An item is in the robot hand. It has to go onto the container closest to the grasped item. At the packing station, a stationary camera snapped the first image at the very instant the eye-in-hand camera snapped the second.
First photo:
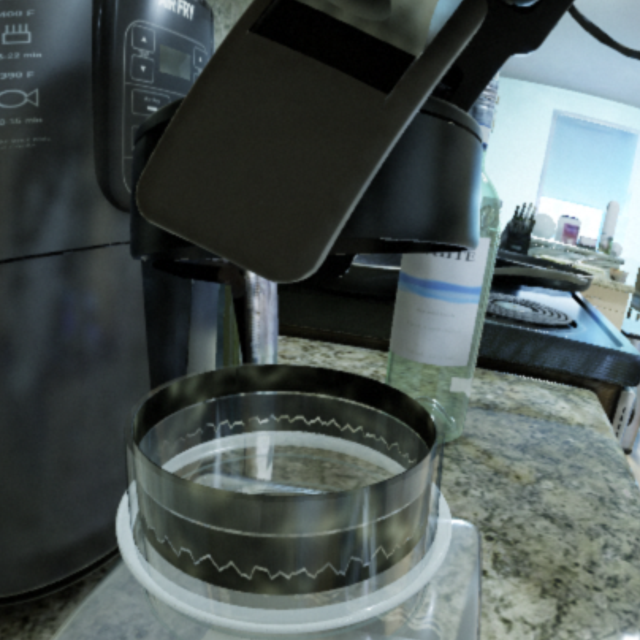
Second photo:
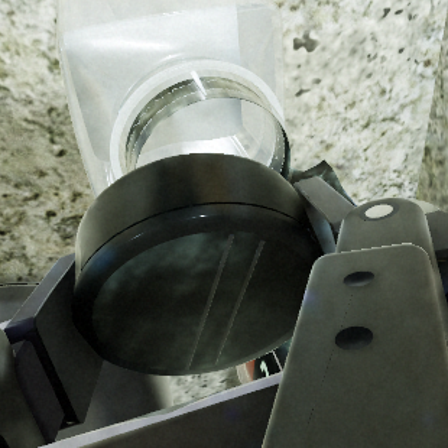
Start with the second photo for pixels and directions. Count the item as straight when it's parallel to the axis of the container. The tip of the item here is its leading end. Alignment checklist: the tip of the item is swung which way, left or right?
right
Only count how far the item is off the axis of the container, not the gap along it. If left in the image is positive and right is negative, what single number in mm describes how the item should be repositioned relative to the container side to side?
-12.6 mm
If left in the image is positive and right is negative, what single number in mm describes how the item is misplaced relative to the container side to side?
+12.6 mm
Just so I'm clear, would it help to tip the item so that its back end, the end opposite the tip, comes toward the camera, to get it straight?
Yes
